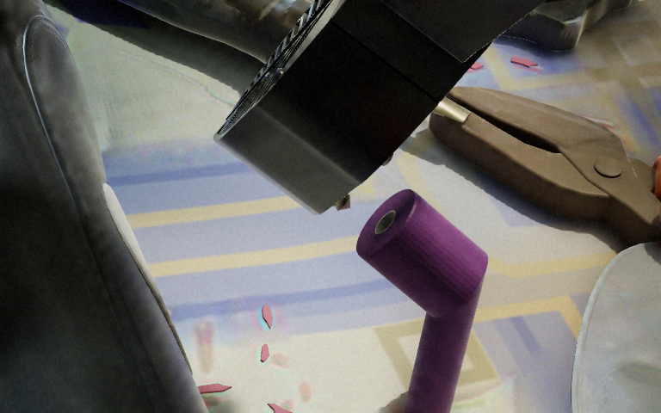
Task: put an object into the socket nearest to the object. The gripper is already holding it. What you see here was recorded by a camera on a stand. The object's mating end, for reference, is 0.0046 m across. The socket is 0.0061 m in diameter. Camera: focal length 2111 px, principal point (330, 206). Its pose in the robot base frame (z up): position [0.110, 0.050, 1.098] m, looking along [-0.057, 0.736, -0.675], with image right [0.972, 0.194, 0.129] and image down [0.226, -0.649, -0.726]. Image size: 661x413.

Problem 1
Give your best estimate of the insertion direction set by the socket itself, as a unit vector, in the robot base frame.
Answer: [0.82, 0.00, -0.58]
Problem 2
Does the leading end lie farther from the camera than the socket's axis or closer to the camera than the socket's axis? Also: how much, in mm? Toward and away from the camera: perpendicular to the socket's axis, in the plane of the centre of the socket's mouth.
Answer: 1.4 mm farther
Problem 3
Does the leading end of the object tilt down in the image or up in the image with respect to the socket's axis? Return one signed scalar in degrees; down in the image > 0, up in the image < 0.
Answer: -3
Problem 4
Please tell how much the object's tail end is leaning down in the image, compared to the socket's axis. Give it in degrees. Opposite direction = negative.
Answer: 3
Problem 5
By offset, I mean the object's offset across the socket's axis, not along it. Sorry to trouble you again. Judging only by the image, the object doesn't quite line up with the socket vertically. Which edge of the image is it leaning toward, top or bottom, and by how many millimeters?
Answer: Bottom, 2.6 mm
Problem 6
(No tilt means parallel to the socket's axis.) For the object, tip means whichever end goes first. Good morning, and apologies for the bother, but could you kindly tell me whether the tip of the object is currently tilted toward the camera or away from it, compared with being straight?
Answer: Toward
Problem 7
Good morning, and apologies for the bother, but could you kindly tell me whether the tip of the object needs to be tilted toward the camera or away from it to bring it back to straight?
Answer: Away
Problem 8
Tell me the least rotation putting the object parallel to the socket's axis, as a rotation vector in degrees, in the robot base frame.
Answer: [2, 7, 3]
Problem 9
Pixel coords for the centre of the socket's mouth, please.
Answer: (385, 222)
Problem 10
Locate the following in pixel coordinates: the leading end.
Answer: (350, 208)
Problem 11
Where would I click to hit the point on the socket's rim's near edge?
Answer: (389, 225)
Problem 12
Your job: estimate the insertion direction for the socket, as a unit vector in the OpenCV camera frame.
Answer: [0.72, 0.60, 0.34]
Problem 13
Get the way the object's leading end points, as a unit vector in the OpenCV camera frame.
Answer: [0.78, 0.59, 0.22]
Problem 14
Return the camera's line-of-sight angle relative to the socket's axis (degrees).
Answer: 69
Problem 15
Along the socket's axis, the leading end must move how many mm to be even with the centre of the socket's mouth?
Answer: 8.1 mm
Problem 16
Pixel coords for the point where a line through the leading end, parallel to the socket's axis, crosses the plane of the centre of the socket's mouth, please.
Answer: (376, 229)
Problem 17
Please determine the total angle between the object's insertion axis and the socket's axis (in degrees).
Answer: 8
